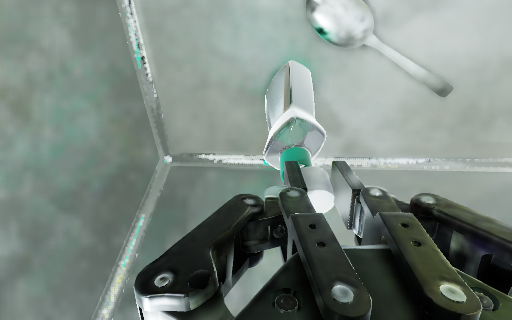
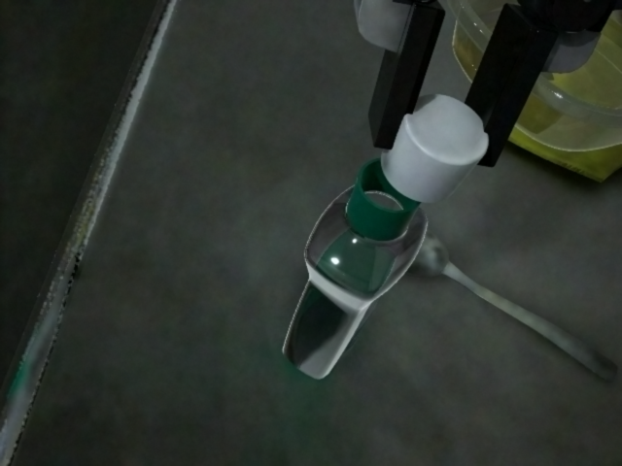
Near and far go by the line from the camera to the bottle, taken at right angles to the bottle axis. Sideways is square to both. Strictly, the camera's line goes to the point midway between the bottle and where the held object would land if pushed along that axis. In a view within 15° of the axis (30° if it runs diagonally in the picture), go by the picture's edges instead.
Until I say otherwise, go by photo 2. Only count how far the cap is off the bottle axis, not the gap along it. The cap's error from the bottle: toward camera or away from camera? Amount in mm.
Away from camera, 4.3 mm.

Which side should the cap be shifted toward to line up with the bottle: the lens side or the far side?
the lens side

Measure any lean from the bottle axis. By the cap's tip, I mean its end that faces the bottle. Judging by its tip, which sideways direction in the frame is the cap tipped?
Left

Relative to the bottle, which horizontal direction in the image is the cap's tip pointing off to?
Left

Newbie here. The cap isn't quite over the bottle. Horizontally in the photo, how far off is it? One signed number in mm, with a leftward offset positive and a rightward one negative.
-5.3 mm

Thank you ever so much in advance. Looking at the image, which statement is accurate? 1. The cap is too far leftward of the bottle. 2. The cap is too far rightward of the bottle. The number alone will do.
2
